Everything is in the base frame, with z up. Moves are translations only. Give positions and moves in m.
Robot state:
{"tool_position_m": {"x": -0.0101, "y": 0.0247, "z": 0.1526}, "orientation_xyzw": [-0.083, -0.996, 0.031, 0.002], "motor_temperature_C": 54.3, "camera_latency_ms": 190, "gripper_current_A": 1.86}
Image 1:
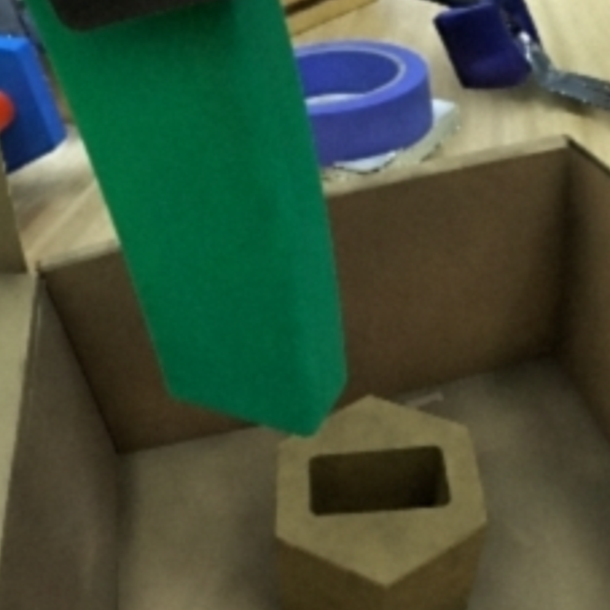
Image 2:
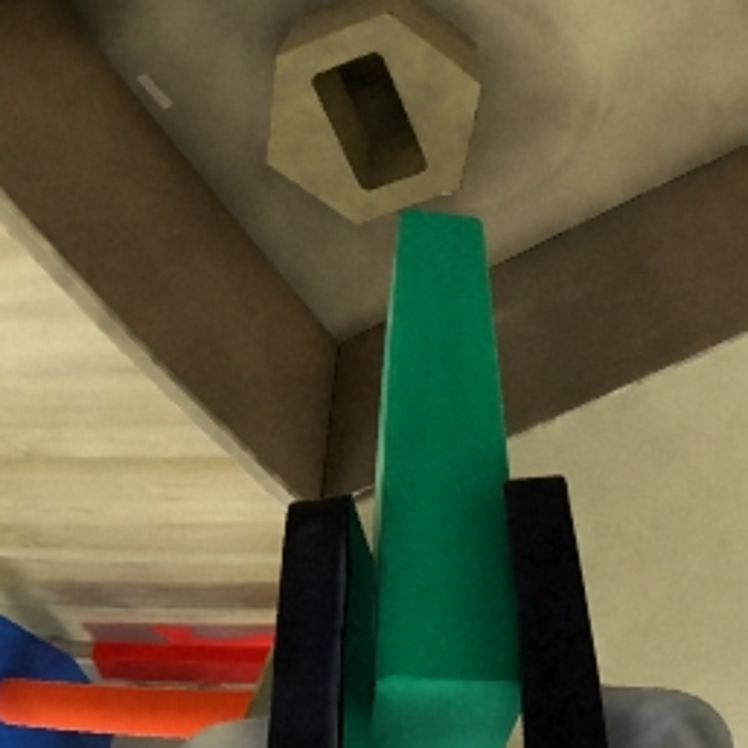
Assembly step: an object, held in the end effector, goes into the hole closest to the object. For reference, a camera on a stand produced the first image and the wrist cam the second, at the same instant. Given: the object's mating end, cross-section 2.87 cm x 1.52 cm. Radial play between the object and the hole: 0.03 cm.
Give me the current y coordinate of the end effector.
0.0247 m

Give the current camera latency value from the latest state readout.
190 ms

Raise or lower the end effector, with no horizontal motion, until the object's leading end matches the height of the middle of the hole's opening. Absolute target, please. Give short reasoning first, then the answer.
Now at {"x": -0.0101, "y": 0.0247, "z": 0.1526}
Move by {"x": 0.0000, "y": 0.0000, "z": -0.0335}
x: -0.0101 + 0.0000 = -0.0101
y: 0.0247 + 0.0000 = 0.0247
z: 0.1526 - 0.0335 = 0.1191
So: {"x": -0.0101, "y": 0.0247, "z": 0.1191}

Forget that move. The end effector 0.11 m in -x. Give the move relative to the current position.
{"x": -0.1100, "y": 0.0000, "z": 0.0000}
